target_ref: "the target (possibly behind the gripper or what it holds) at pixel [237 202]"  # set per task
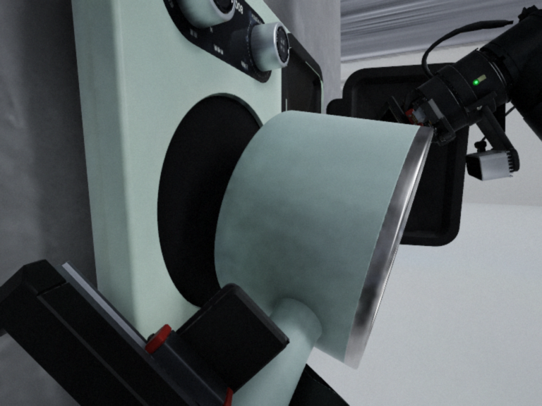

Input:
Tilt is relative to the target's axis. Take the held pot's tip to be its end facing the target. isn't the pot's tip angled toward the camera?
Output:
no
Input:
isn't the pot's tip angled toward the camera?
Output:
no
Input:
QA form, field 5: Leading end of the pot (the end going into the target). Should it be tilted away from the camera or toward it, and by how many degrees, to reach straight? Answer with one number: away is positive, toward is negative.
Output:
-2°
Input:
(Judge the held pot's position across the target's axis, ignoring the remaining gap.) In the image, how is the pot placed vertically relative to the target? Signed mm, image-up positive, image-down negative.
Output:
-3.2 mm
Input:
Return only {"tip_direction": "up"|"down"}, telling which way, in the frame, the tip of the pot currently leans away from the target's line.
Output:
{"tip_direction": "up"}
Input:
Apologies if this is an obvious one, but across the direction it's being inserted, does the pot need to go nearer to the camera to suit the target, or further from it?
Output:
nearer
